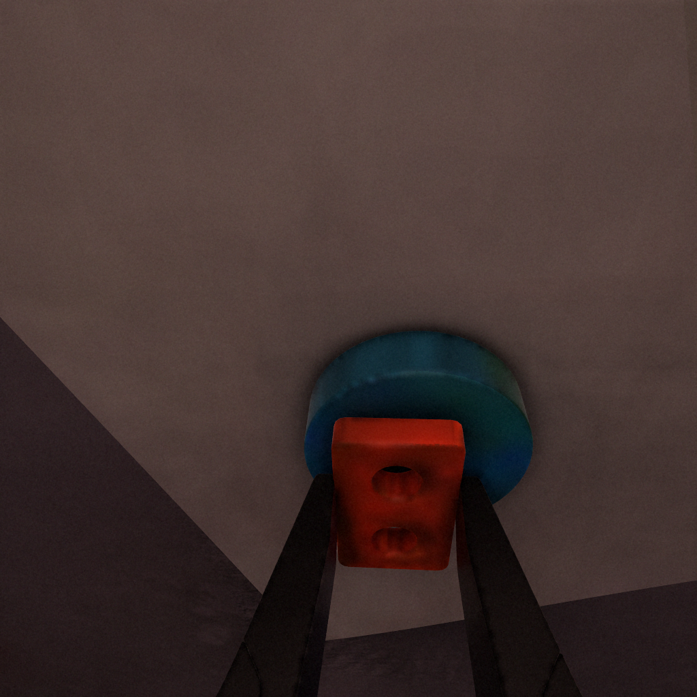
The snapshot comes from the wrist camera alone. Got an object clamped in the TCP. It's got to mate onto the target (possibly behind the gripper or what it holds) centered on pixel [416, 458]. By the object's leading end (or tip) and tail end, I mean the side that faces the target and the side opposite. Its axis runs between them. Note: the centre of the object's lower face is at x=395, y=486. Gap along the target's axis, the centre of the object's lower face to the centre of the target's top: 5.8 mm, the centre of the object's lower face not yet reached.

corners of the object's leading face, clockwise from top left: x=333, y=415, x=463, y=418, x=445, y=545, x=340, y=541
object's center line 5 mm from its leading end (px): x=395, y=505
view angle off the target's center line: 48.9 degrees
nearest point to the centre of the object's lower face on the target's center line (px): x=418, y=478
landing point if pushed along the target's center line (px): x=394, y=466
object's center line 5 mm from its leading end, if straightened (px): x=395, y=505

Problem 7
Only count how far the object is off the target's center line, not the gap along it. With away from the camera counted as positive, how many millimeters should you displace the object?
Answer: -2.7 mm

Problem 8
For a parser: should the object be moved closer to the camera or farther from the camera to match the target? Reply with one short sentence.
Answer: It should be moved closer to the camera.

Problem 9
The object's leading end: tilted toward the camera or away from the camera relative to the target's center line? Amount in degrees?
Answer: 0.0 degrees

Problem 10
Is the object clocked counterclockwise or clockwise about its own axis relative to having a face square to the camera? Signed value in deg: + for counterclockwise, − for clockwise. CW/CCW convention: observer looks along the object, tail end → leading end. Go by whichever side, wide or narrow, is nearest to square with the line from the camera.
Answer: -1.7

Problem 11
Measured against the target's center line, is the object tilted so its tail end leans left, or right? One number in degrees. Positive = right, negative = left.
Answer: -0.9
